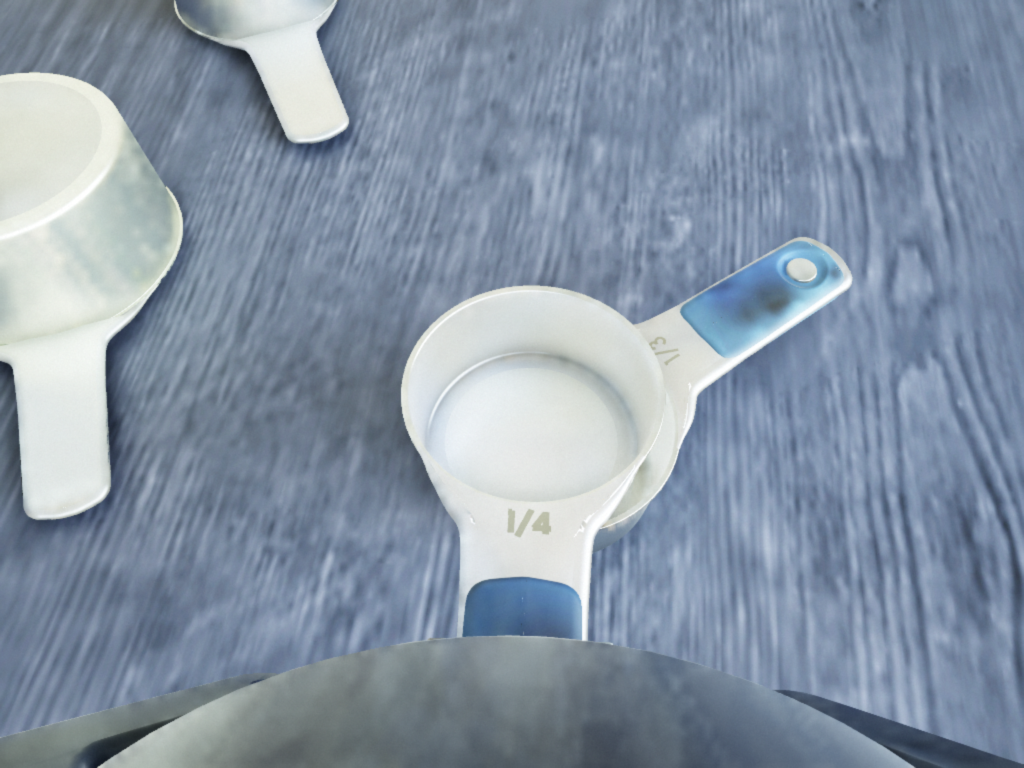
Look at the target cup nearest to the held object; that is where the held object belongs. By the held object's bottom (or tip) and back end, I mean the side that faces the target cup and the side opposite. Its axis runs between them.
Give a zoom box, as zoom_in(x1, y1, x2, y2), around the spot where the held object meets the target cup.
zoom_in(290, 210, 820, 740)
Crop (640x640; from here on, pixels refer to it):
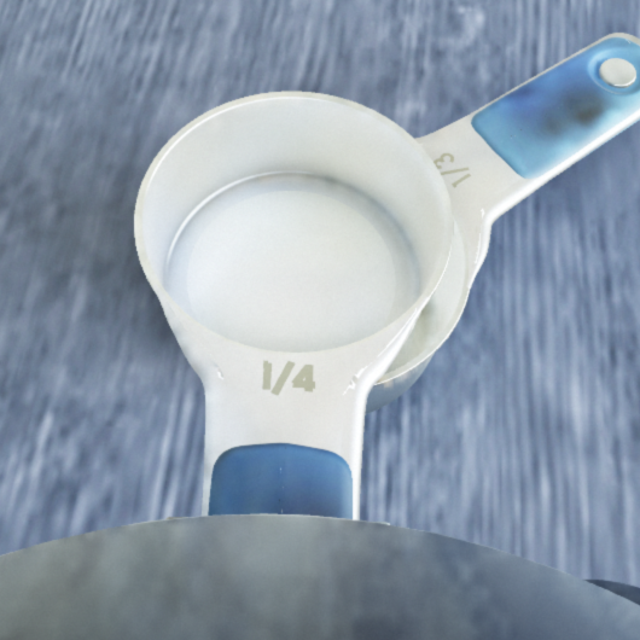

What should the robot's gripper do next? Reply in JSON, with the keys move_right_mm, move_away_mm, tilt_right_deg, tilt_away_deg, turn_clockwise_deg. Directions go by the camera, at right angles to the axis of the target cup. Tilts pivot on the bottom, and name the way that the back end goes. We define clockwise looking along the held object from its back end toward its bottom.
{"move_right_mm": 7.1, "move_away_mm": 12.7, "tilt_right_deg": -1, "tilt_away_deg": -1, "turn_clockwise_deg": 0}
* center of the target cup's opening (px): (324, 254)
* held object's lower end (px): (291, 278)
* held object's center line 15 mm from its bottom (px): (292, 241)
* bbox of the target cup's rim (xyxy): [186, 141, 465, 384]
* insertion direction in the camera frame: [0.02, 0.53, 0.85]
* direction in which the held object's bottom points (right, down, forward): [0.00, 0.55, 0.84]
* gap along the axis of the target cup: 11.4 mm
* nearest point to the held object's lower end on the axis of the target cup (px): (326, 228)
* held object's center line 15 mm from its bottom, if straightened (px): (291, 242)
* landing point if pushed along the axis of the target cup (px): (291, 303)
